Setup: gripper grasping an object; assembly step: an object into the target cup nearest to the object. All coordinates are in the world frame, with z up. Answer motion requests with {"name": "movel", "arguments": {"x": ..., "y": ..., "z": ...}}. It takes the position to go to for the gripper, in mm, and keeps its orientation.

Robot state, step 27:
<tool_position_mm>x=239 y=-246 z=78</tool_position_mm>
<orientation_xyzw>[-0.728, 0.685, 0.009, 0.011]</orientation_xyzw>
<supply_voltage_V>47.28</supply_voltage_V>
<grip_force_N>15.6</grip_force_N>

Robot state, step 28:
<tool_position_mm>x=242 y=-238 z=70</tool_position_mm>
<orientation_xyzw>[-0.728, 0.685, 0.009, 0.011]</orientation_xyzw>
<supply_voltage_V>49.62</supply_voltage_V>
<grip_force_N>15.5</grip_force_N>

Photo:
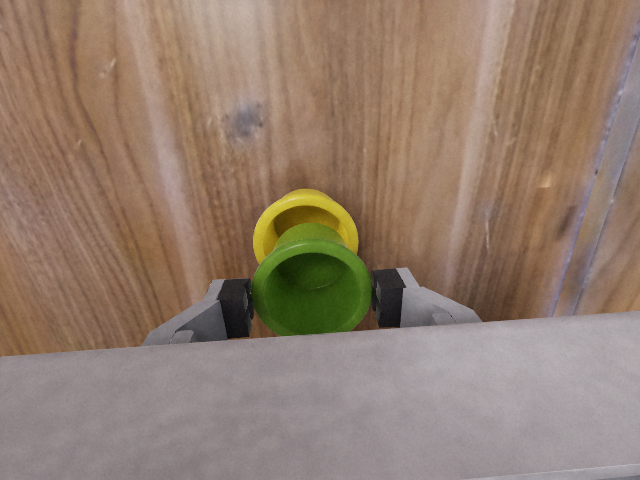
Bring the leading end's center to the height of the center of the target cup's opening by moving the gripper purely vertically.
{"name": "movel", "arguments": {"x": 242, "y": -238, "z": 68}}
